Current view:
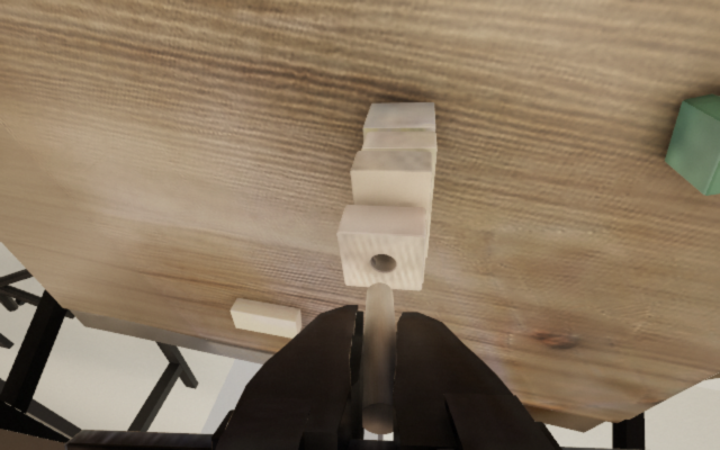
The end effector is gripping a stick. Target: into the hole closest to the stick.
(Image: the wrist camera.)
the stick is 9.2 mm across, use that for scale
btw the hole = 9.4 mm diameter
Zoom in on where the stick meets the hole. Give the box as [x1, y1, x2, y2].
[310, 240, 480, 410]
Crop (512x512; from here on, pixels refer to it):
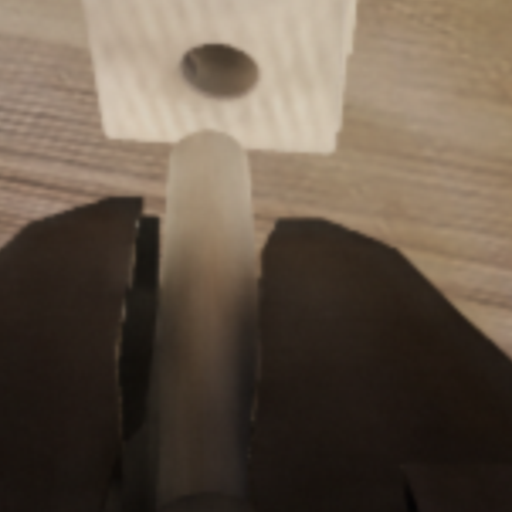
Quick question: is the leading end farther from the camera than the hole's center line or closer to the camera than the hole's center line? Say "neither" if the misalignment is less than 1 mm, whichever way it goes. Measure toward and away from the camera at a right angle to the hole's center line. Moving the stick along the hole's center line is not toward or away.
Farther
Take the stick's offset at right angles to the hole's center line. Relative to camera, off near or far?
Far
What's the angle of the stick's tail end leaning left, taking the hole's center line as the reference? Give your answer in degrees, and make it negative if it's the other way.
-4
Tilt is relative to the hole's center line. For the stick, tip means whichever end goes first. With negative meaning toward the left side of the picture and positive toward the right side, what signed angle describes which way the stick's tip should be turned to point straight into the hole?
+4°
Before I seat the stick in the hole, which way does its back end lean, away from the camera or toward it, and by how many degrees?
Toward the camera, by 21 degrees.
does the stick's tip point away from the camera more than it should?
yes
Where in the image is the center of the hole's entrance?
(218, 74)
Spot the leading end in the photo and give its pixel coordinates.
(208, 162)
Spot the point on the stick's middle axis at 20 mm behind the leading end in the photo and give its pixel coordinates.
(209, 276)
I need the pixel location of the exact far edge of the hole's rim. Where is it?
(215, 100)
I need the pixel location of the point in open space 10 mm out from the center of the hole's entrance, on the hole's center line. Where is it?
(209, 139)
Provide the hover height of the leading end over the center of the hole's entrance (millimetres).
10
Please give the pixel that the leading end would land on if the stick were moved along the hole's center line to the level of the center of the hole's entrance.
(217, 98)
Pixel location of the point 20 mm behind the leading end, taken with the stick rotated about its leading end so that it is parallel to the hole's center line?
(187, 323)
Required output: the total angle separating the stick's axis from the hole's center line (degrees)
21
